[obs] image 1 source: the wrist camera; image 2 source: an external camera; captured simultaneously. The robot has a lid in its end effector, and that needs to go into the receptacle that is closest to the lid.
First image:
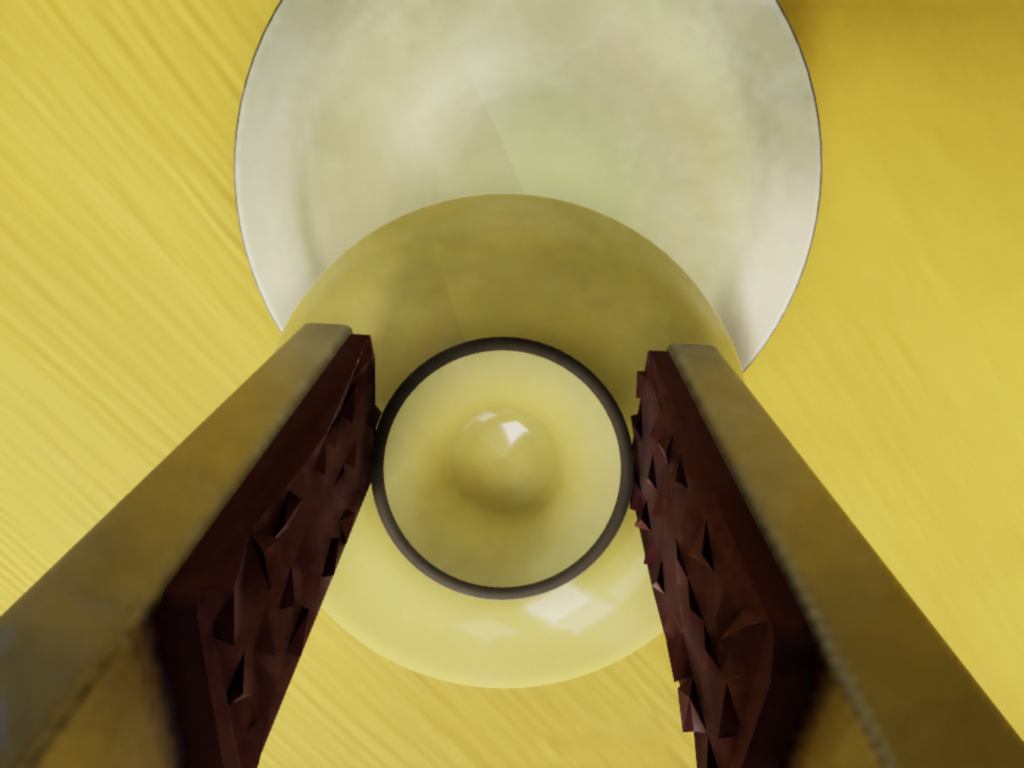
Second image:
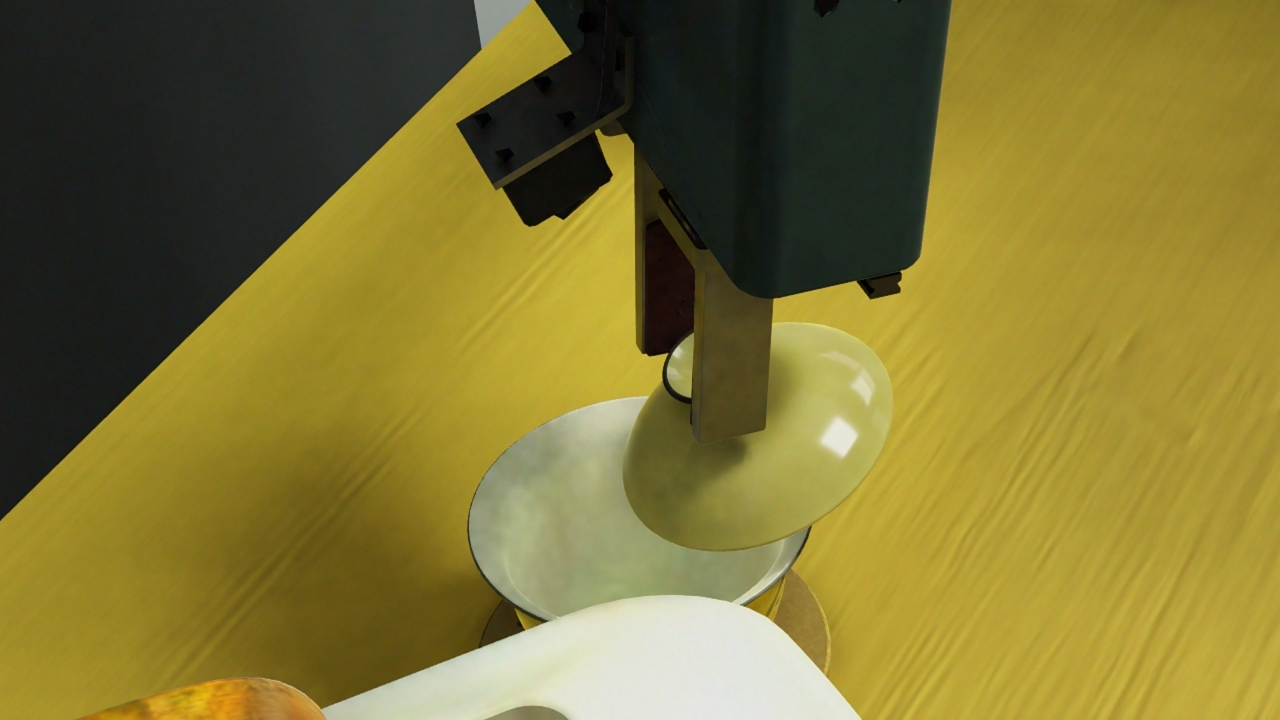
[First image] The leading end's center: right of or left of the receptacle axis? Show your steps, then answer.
Leading end at (504, 440), receptacle at (524, 210)
Gap along the axis ≈ 12.8 mm
Pushed straight in, it lands at (507, 410)
Its miss has a component of 16.8 px left
Scale that way ≈ 6.13 px/mm
Offset = 16.8 / 6.13 = 2.7 mm
=> left
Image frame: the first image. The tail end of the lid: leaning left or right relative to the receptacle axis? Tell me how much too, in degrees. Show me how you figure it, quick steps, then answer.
Leading end at (504, 440)
30 mm back along its center line: (502, 467)
If it were straight, that would be at (495, 553)
The difference has a component of 7.0 px right
At about 9.29 px/mm, that's 7.0 / 9.29 = 0.8 mm
Its tail end leans asin(0.8 / 30) = 2° that way, so its leading end points left
=> right, 2°
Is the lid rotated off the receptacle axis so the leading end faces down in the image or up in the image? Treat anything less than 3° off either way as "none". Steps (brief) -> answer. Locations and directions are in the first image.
Leading end at (504, 440)
30 mm back along its center line: (502, 467)
If it were straight, that would be at (495, 553)
The difference has a component of 78.2 px up in the image
At about 8.2 px/mm, that's 78.2 / 8.2 = 9.5 mm
Its tail end leans asin(9.5 / 30) = 18° that way, so its leading end points down in the image
=> down
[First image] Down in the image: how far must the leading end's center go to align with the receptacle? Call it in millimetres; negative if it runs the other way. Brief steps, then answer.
Leading end at (504, 440), receptacle at (524, 210)
Gap along the axis ≈ 12.8 mm
Pushed straight in, it lands at (507, 410)
Its miss has a component of 199.9 px down in the image
Scale that way ≈ 6.01 px/mm
Offset = 199.9 / 6.01 = 33.3 mm
=> -33.3
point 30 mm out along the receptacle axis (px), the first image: (523, 228)
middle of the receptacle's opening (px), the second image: (640, 509)
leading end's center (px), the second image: (757, 436)
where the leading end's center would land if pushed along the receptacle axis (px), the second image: (760, 472)
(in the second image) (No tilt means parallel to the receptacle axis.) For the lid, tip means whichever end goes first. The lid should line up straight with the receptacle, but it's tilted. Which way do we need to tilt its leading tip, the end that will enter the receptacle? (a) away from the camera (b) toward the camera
b
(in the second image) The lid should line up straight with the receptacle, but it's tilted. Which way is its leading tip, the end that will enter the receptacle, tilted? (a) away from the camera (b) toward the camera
a
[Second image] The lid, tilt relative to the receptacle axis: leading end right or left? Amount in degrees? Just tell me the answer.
right, 18°
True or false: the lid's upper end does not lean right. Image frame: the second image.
true
